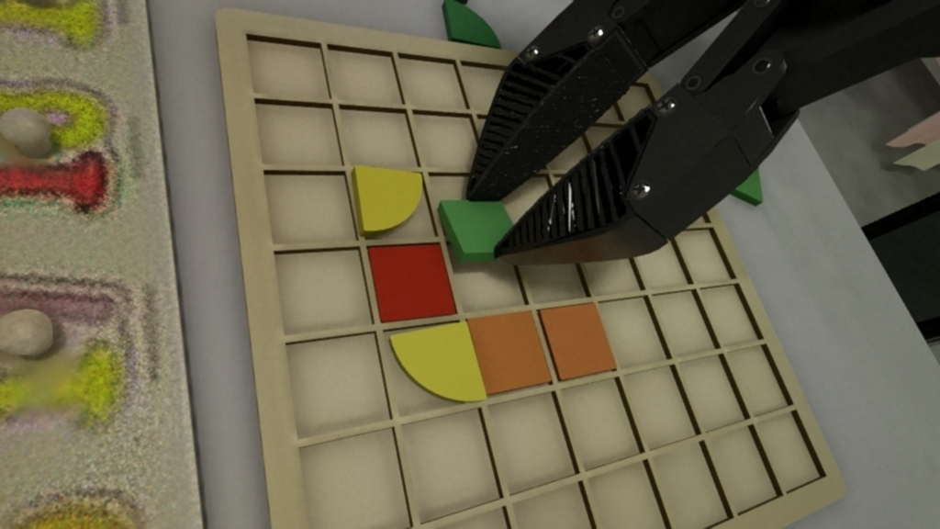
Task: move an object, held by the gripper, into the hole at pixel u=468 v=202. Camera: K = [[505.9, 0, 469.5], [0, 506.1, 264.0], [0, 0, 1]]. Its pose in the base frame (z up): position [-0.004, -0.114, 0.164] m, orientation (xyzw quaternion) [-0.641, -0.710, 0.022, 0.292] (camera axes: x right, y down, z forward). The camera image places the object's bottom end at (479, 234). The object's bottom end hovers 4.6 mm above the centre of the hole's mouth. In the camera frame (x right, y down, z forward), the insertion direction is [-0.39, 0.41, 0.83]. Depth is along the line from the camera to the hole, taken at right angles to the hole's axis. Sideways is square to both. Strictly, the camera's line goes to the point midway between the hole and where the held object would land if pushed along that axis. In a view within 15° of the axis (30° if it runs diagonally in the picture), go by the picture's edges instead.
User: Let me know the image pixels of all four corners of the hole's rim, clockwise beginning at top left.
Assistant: (427, 171), (490, 172), (508, 233), (443, 236)
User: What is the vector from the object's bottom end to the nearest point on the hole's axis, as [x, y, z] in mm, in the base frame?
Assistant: [-15.9, -2.8, 0.0]
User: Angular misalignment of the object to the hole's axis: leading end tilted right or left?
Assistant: Right
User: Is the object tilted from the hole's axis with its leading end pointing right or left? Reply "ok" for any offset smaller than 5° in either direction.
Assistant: Right
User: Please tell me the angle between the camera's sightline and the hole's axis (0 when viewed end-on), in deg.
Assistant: 39.2°
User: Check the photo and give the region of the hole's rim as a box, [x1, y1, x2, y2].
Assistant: [427, 171, 508, 236]
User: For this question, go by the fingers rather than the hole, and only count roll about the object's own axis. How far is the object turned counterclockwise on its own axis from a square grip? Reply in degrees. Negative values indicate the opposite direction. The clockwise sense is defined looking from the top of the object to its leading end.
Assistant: 0.0
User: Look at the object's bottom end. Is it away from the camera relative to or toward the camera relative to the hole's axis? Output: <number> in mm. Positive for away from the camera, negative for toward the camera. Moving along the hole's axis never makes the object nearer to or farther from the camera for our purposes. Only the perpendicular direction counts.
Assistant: -11.9
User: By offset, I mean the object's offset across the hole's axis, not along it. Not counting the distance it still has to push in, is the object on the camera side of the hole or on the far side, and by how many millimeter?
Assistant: On the camera side, 11.9 mm.
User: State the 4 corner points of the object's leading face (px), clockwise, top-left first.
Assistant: (436, 209), (496, 209), (522, 259), (459, 262)
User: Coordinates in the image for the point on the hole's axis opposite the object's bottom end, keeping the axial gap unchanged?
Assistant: (472, 196)
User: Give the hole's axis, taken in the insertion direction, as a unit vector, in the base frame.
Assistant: [0.00, 0.00, -1.00]
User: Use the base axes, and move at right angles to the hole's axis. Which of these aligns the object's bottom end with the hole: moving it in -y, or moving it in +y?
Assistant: -y
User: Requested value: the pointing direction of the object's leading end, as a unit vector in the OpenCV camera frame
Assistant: [-0.33, 0.65, 0.68]
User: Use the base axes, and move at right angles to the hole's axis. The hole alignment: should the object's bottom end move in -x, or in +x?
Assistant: -x
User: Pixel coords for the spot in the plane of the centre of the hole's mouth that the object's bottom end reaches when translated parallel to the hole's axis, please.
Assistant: (474, 239)
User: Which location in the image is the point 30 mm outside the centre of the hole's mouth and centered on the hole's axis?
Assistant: (501, 158)
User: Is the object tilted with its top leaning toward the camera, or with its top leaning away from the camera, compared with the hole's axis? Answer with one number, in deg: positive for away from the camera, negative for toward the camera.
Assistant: +12.9
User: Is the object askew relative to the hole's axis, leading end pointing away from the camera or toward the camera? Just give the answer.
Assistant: Toward
